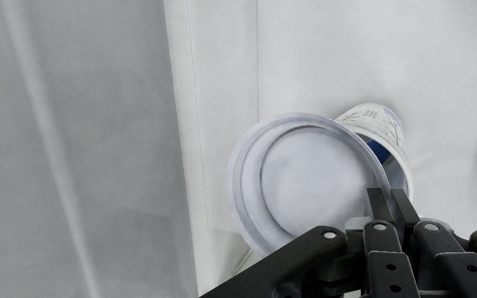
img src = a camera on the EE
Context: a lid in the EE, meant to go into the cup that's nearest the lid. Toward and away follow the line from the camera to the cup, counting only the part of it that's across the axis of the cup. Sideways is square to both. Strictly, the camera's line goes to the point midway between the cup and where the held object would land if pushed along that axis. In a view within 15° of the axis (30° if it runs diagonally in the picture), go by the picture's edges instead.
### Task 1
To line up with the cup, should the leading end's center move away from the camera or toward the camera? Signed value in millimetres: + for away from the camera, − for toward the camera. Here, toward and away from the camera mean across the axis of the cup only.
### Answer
13

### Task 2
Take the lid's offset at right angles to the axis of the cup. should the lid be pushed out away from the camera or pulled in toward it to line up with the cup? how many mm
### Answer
pushed out away from the camera, 13 mm

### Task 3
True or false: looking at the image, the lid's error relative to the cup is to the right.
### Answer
False

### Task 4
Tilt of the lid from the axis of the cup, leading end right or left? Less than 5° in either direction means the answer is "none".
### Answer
Right

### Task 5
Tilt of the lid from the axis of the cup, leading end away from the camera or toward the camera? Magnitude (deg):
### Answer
Away, 4°

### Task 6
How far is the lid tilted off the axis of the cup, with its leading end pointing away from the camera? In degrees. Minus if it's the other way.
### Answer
4

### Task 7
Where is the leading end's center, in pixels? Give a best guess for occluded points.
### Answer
(316, 189)

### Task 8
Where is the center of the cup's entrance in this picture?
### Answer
(343, 190)

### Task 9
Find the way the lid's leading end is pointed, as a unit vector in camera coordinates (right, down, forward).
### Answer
[0.34, -0.30, 0.89]

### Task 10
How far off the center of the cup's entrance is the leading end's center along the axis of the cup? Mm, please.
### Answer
37 mm

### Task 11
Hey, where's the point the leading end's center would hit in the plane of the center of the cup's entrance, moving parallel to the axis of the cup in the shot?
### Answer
(332, 164)

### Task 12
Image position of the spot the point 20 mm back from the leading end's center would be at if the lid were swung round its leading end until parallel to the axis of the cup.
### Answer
(305, 207)

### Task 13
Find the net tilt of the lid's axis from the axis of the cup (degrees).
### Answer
8°
